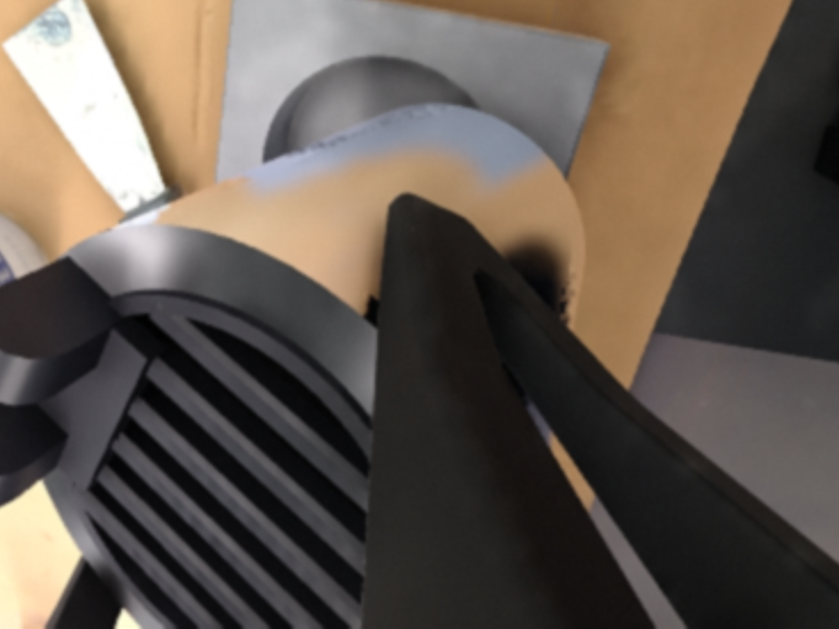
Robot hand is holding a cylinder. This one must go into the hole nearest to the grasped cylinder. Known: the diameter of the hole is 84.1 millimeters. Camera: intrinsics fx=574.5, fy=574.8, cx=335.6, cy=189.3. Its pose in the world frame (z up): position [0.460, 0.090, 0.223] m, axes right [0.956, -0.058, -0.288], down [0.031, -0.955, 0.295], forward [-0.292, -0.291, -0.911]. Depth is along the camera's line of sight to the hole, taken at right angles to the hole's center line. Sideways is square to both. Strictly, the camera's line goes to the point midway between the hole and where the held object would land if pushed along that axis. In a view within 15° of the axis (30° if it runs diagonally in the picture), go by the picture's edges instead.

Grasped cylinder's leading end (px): (436, 240)
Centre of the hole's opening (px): (376, 182)
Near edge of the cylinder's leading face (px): (505, 121)
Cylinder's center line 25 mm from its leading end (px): (409, 272)
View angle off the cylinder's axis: 26.8°
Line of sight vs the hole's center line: 21.2°
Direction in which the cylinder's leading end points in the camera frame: [0.44, -0.27, 0.86]
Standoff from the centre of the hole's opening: 1.86 cm
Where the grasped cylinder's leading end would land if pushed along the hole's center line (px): (443, 219)
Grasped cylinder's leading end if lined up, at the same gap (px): (363, 200)

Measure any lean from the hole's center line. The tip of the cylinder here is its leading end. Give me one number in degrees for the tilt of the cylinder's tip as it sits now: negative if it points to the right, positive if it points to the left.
-8.7°

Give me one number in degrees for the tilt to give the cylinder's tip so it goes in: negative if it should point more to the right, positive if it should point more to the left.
+8.7°

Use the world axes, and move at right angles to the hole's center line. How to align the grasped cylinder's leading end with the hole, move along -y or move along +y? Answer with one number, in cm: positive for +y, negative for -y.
1.22

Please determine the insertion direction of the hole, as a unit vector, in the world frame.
[0.00, 0.00, -1.00]

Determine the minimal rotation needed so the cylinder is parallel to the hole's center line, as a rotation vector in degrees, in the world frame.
[1, 9, 0]

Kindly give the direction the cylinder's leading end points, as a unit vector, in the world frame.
[0.16, -0.02, -0.99]

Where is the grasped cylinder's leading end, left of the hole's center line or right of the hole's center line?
Right

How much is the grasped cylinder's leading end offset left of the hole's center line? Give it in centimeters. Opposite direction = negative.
-2.55
